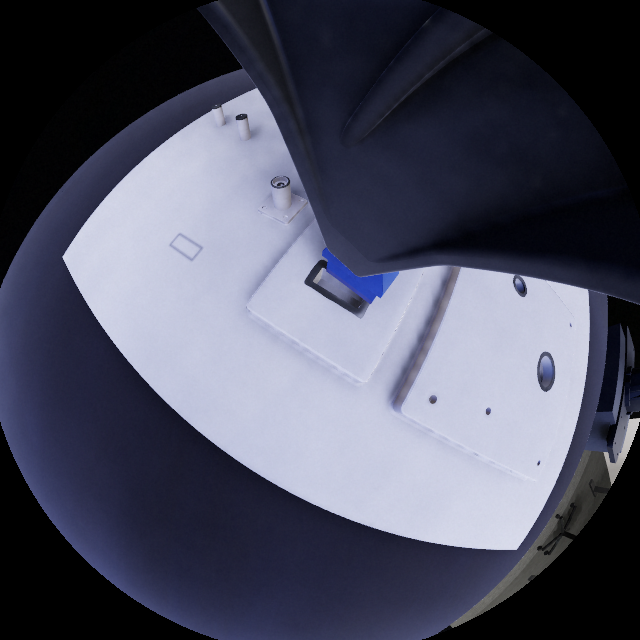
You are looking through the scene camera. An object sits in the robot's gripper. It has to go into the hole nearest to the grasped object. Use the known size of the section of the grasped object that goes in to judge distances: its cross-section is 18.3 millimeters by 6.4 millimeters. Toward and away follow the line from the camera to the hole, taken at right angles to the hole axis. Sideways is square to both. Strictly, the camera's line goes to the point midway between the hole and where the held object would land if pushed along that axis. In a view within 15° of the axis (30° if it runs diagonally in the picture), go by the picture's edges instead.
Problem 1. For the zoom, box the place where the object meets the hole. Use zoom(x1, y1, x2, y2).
zoom(300, 210, 430, 340)
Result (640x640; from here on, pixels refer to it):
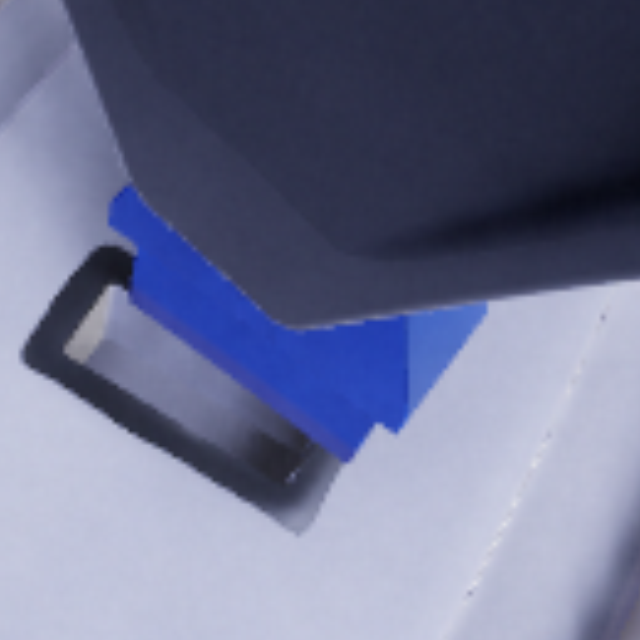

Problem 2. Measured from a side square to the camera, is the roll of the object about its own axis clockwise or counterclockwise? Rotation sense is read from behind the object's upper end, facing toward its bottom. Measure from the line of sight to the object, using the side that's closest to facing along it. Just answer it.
clockwise

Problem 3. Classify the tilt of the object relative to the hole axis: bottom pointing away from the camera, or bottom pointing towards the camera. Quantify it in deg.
towards, 3°

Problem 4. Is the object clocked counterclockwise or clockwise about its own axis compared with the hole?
clockwise

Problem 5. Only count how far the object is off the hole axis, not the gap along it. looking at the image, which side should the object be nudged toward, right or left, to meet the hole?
left

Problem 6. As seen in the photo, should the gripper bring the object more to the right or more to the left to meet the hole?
It should bring it more to the left.

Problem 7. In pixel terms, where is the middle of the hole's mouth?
[198, 379]

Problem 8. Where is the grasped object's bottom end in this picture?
[264, 348]

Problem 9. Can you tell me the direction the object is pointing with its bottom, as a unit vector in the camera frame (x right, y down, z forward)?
[-0.05, 0.30, 0.95]

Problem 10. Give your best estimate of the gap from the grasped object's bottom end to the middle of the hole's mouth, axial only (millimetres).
7.7 mm

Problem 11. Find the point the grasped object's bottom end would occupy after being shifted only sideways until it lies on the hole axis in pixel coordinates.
[214, 336]

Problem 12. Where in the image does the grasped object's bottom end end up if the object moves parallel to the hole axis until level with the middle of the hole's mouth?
[244, 391]

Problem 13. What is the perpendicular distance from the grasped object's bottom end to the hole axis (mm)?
3.5 mm
